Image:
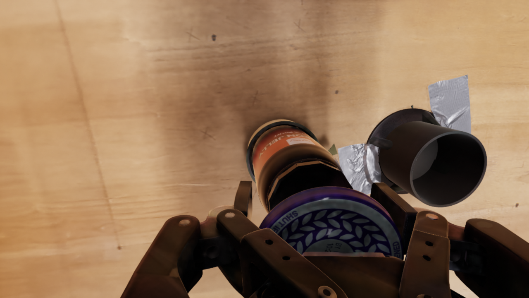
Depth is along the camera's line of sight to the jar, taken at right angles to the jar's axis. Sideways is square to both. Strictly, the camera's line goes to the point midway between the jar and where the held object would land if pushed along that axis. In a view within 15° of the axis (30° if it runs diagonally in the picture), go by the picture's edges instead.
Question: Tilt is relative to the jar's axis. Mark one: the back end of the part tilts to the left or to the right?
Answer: left
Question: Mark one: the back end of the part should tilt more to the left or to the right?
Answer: right
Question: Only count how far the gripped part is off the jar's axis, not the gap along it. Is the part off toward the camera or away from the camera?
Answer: toward the camera
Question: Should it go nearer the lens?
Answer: No
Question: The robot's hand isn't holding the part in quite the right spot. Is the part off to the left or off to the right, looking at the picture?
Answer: It's off to the left.
